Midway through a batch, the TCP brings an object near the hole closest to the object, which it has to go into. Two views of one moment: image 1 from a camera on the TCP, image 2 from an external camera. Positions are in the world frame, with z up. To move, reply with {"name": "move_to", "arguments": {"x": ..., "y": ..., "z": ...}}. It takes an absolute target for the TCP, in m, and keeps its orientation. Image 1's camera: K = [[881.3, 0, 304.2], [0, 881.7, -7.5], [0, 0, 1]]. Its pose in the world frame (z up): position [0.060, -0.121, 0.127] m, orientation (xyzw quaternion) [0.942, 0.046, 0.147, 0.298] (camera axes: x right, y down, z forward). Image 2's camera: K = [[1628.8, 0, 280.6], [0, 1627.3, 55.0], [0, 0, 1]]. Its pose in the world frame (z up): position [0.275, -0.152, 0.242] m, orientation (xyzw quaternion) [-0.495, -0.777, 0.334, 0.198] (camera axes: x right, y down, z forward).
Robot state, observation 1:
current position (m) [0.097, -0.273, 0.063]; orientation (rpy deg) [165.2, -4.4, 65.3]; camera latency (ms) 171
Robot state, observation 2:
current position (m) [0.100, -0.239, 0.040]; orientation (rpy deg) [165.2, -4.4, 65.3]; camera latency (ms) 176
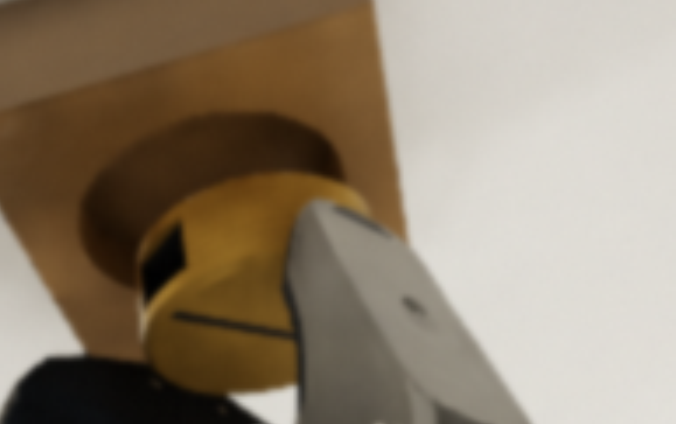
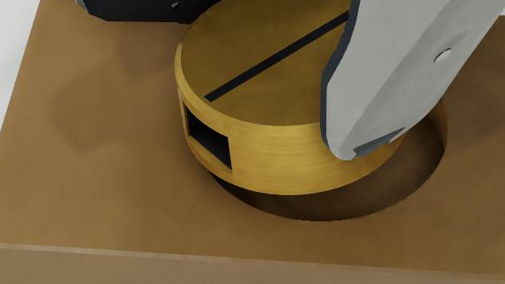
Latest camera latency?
176 ms
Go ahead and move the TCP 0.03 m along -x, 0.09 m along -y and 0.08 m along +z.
{"name": "move_to", "arguments": {"x": 0.070, "y": -0.329, "z": 0.120}}
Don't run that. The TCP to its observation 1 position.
{"name": "move_to", "arguments": {"x": 0.097, "y": -0.273, "z": 0.063}}
